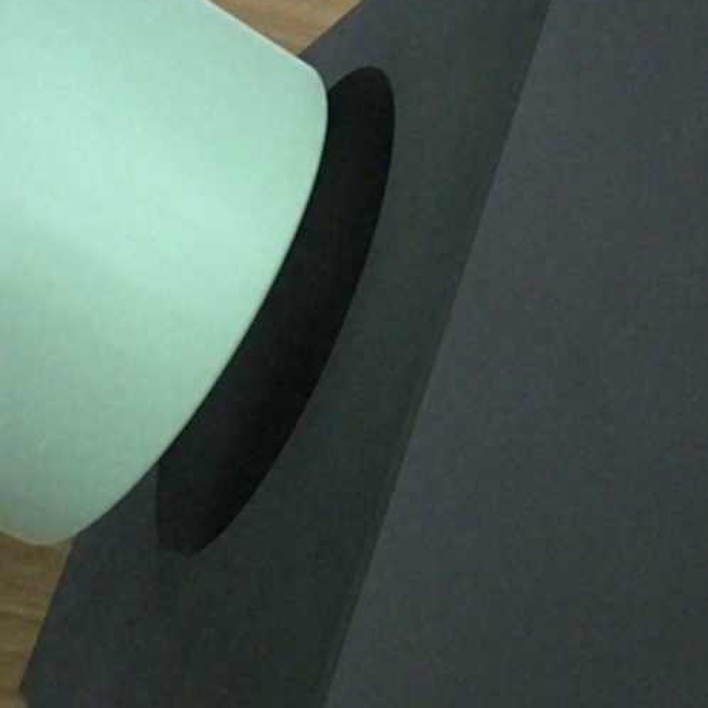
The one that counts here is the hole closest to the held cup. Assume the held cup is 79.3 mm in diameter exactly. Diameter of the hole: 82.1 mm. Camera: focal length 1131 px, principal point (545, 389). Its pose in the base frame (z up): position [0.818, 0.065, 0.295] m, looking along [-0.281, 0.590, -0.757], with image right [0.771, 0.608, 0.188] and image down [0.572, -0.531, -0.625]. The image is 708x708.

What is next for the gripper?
Swing the held cup's tail end 8° toward the bottom of the picture and 6° further from the camera, pivoting on its leading end. Shift the held cup 4 mm toward the top of the picture and 5 mm further from the camera. Then guide it straight in.
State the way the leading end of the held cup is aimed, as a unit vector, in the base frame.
[0.64, 0.52, -0.56]
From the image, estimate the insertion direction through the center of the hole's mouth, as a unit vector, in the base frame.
[0.69, 0.59, -0.42]
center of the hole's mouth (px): (262, 304)
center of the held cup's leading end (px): (163, 293)
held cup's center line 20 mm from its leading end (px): (31, 220)
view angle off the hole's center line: 76°
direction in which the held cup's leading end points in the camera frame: [0.71, 0.44, 0.55]
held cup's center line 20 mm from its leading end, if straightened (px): (21, 237)
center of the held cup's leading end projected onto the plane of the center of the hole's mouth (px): (260, 331)
